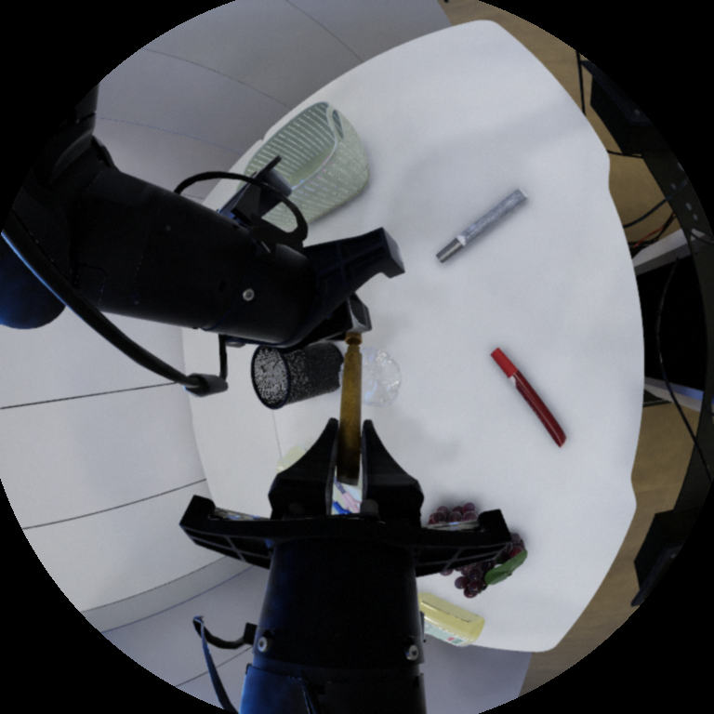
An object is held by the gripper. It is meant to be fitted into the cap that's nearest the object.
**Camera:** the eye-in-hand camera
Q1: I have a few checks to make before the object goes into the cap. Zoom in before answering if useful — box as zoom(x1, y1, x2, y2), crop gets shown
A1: zoom(280, 310, 380, 410)
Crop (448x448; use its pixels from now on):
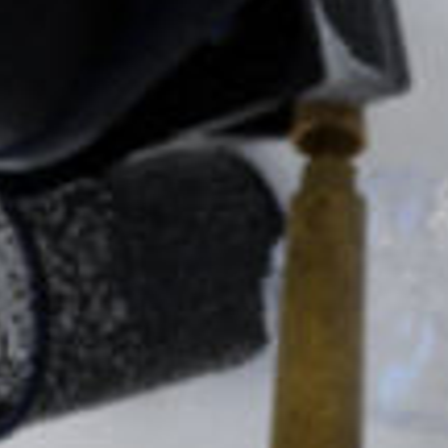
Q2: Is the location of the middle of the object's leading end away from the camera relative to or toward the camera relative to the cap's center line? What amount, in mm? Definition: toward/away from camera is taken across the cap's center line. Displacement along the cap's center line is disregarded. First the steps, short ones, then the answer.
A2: Leading end at [330, 153], cap at [328, 142]
Gap along the axis ≈ 2.5 mm
Pushed straight in, it lands at [331, 141]
Its miss has a component of 1.1 px toward the camera
Scale that way ≈ 2.97 px/mm
Offset = 1.1 / 2.97 = 0.4 mm
Final answer: 0.4 mm toward
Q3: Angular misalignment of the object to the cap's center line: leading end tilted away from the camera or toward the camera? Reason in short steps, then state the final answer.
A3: If it were straight, the object would be seen about 57° from end-on
It's seen about 48° from end-on
Its rear end leans 57 - 48 = 9° toward the camera, so its leading end points away from the camera
Final answer: away
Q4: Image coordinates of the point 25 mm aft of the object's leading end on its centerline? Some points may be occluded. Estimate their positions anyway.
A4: [325, 262]
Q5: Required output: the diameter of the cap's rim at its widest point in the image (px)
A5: 63
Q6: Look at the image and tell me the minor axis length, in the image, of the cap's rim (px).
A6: 34
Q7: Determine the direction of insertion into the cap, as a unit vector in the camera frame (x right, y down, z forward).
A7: [0.03, -0.87, 0.50]
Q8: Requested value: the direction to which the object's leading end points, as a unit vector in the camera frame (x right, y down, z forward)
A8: [0.03, -0.77, 0.64]
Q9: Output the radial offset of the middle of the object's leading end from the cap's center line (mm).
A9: 0.6
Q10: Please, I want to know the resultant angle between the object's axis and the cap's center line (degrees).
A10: 10
